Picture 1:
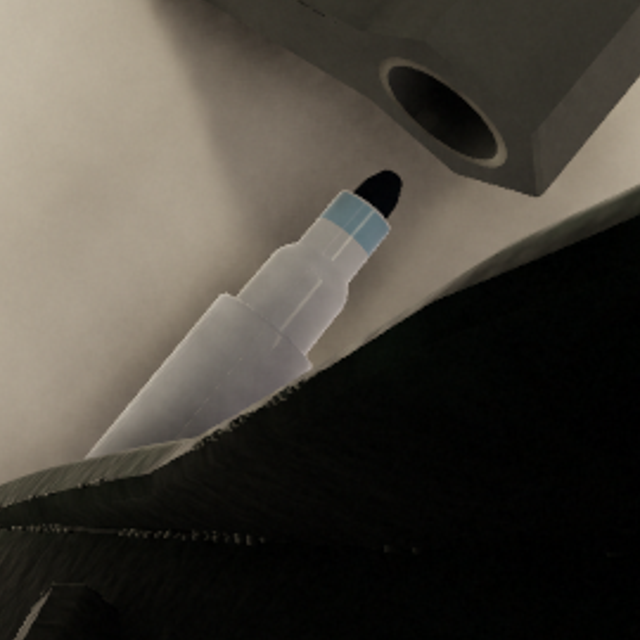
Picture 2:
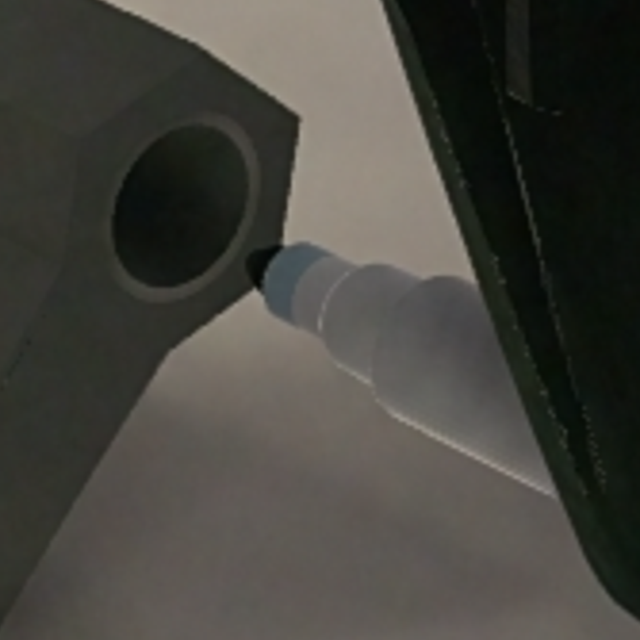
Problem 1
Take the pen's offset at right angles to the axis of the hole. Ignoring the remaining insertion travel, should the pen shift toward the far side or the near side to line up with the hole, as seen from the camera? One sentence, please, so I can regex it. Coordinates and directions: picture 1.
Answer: It should shift toward the near side.
